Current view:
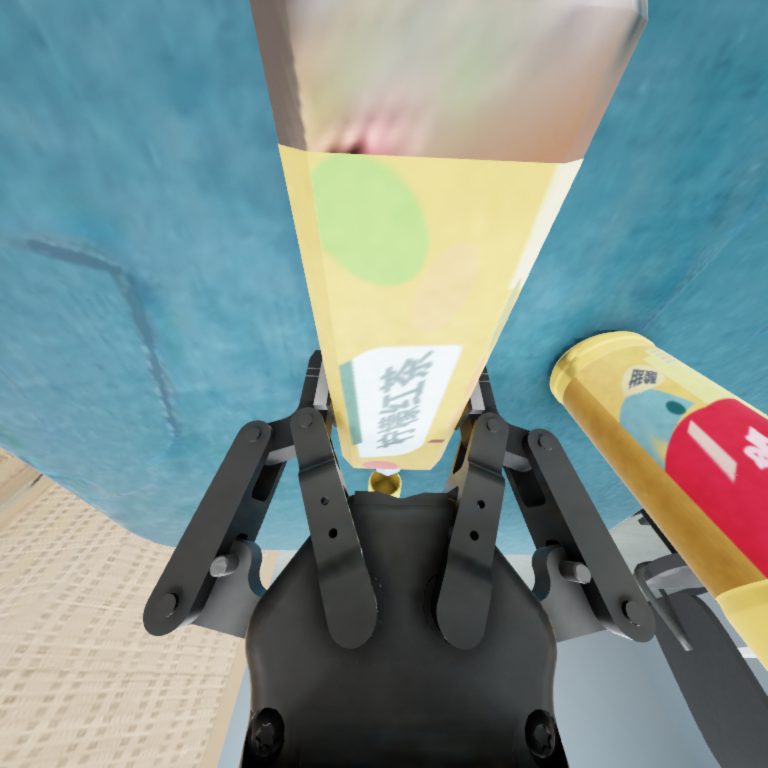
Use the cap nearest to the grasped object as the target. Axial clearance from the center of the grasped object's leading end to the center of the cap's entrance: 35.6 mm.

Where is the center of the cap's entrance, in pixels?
(385, 481)

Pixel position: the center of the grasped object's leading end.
(387, 460)

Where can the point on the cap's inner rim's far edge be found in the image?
(386, 468)

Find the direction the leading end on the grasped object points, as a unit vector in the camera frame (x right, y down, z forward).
[-0.03, 0.65, 0.76]

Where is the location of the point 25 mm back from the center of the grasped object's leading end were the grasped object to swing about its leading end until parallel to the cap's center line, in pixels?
(389, 440)

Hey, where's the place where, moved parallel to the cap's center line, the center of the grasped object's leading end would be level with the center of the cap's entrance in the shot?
(385, 484)

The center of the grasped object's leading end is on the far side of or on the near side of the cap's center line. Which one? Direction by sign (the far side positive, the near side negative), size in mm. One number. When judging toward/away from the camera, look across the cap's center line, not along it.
-3

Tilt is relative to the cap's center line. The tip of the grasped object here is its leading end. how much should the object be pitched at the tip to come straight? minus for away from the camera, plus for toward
+11°

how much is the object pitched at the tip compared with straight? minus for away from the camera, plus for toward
-11°
